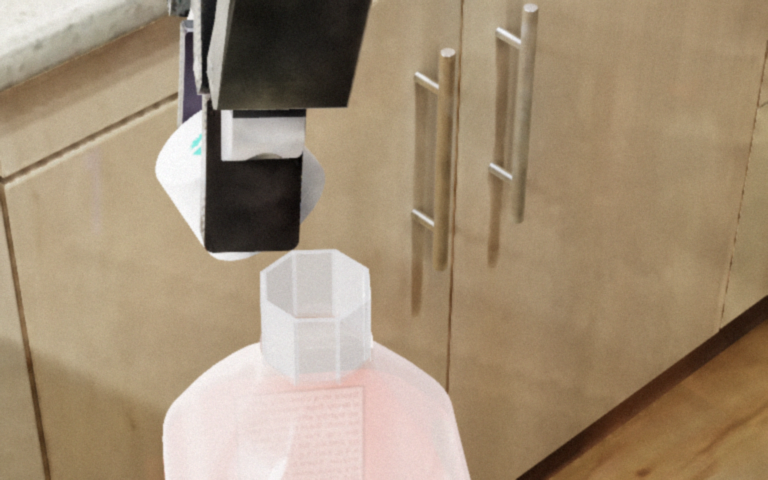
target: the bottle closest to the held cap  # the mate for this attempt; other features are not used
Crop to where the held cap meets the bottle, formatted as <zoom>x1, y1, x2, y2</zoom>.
<zoom>60, 50, 400, 390</zoom>
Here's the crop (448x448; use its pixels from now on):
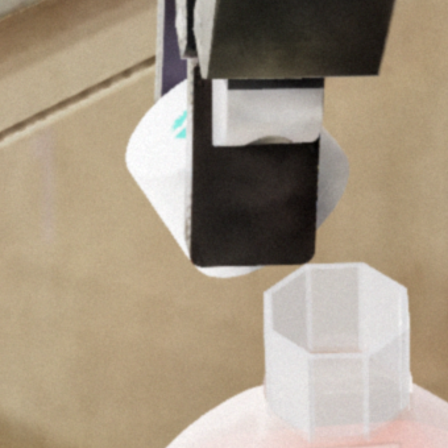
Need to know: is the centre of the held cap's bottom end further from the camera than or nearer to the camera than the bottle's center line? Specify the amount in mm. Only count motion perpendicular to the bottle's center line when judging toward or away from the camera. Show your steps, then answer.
Lower end at x=270, y=210, bottle at x=336, y=309
Gap along the axis ≈ 16.4 mm
Pushed straight on, it lands at x=273, y=281
Its miss has a component of 29.6 px further from the camera
Scale that way ≈ 3.68 px/mm
Offset = 29.6 / 3.68 = 8.0 mm
Answer: Further, 8.0 mm
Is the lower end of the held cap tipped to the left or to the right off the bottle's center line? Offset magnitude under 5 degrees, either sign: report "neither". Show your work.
Lower end at x=270, y=210
10 mm back along its center line: x=239, y=169
If it were straight, that would be at x=268, y=164
The difference has a component of 30.0 px to the left
At about 5.83 px/mm, that's 30.0 / 5.83 = 5.1 mm
Its tail end leans asin(5.1 / 10) = 31° that way, so its lower end points to the right
Answer: Right
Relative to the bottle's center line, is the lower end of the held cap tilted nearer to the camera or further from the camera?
Nearer
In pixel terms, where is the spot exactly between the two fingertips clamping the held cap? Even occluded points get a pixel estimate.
x=235, y=208
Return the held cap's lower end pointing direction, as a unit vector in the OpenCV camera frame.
[0.51, 0.69, 0.52]
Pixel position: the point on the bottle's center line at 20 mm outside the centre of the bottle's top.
x=334, y=221
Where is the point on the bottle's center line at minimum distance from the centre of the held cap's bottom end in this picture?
x=334, y=237
